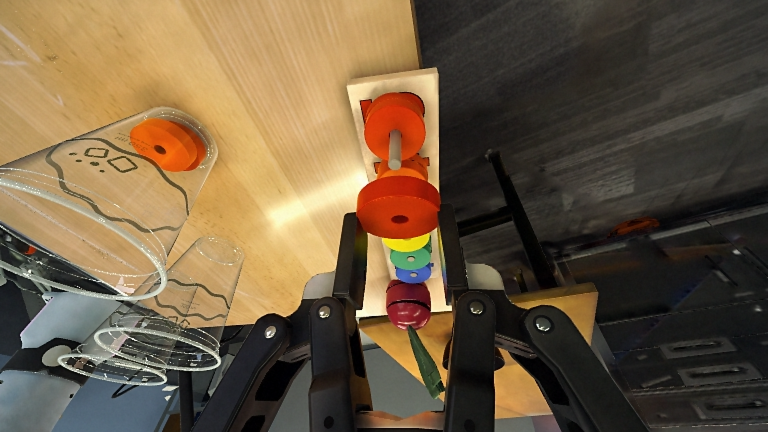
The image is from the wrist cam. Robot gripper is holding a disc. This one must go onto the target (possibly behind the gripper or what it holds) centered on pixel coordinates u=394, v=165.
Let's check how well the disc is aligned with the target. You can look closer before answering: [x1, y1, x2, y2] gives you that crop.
[330, 110, 460, 240]
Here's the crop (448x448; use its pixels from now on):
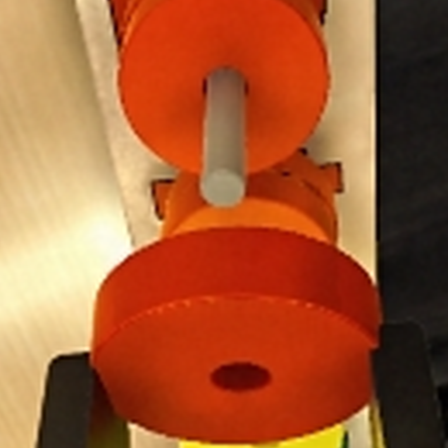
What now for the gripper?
Swing the disc's back end 15° to the near side, pivoting on its leading end. Shift the disc 2.1 mm left. Then push it straight on.
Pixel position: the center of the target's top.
[223, 190]
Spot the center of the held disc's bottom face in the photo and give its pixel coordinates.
[235, 313]
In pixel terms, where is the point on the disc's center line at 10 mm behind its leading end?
[236, 380]
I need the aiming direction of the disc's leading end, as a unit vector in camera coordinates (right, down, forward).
[0.02, -0.86, 0.51]
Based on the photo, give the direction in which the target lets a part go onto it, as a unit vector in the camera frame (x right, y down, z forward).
[0.05, -0.70, 0.71]
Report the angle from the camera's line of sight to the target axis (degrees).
34
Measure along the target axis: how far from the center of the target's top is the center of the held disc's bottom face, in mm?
27.8 mm
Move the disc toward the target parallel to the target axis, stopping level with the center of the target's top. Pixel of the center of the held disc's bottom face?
[237, 191]
